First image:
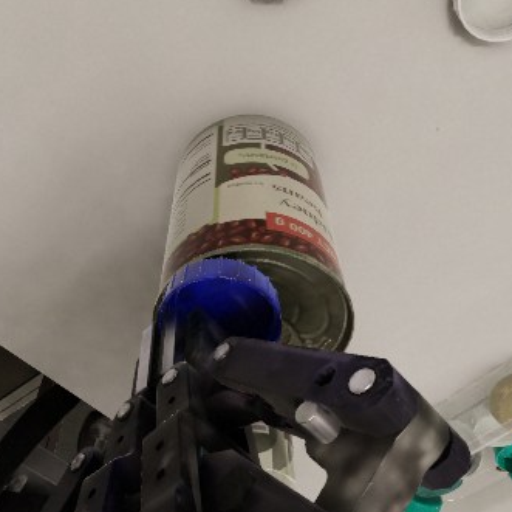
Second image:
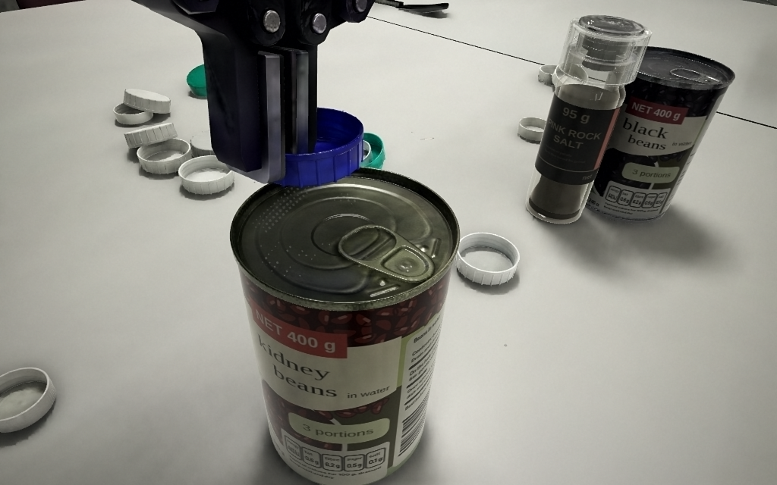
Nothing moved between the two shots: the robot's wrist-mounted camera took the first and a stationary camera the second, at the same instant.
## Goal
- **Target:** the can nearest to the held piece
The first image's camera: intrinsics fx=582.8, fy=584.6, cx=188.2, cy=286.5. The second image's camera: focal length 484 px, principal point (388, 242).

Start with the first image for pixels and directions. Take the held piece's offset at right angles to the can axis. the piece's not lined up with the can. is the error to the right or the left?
to the left
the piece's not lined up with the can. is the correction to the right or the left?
to the right
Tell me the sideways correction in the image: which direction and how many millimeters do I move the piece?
Right, 10.9 mm
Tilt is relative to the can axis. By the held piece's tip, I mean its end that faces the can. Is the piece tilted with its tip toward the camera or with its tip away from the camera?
It's tilted 3° with its tip away from the camera.
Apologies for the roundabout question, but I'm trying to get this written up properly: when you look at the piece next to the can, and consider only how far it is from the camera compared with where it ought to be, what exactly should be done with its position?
Move it farther from the camera
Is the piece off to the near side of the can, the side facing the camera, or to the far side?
near
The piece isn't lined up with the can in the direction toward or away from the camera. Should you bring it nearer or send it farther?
Farther
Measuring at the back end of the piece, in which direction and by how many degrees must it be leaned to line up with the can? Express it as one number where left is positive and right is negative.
-2°
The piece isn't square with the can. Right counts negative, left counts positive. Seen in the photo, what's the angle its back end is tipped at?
2°
